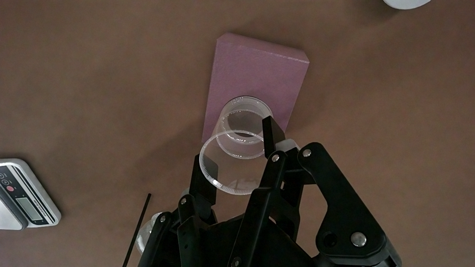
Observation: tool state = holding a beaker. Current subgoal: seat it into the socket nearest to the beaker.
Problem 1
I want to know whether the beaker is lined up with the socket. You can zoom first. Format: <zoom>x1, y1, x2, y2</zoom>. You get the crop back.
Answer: <zoom>180, 70, 310, 200</zoom>
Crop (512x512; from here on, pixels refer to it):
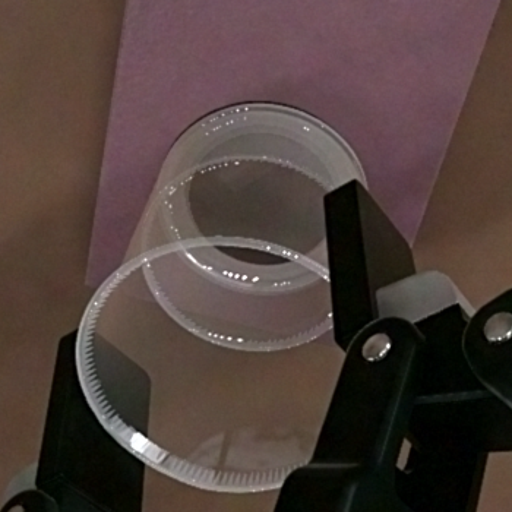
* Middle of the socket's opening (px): (260, 199)
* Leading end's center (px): (262, 198)
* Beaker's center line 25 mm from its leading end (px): (253, 248)
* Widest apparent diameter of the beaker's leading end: 206 px
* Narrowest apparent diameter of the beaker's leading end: 182 px
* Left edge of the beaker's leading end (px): (162, 176)
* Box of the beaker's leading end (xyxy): [161, 101, 366, 285]
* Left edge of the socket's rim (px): (159, 176)
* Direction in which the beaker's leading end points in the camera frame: [0.12, -0.51, 0.85]
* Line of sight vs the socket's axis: 27 degrees
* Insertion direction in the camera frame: [0.13, -0.49, 0.86]
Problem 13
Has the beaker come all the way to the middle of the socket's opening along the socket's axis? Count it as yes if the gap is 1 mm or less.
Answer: No
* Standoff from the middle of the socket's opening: 5.2 mm
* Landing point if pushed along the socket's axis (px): (264, 189)
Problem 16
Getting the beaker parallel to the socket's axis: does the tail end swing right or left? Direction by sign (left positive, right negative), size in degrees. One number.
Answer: 1
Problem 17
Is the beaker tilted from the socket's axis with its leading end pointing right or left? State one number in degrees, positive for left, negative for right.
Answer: 1
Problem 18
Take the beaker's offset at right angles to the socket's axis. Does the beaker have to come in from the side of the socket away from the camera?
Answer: No
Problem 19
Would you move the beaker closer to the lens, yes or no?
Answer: No
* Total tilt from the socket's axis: 1 degree
